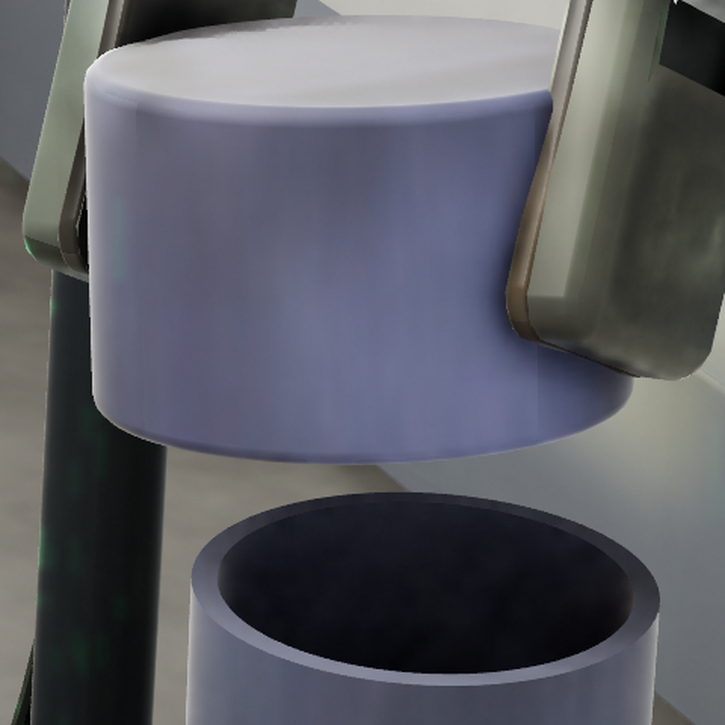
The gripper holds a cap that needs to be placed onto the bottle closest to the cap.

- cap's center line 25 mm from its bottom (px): [357, 87]
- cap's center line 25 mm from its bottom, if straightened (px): [377, 99]
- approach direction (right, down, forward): [-0.04, 0.94, 0.34]
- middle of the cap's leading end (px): [363, 400]
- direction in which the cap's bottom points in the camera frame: [0.02, 0.98, 0.20]
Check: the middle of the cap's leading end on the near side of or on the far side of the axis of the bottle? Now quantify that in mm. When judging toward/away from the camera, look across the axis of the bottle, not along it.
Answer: far side, 8.6 mm
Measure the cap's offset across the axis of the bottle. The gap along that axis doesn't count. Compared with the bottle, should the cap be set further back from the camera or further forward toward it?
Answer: Further forward
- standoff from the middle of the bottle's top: 11.7 mm
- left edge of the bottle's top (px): [188, 572]
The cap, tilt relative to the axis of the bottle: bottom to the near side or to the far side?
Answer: near side
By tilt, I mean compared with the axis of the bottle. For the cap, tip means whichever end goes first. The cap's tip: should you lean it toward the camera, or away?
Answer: away
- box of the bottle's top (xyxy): [190, 492, 660, 685]
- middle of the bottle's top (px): [425, 584]
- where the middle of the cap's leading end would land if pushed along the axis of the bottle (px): [356, 536]
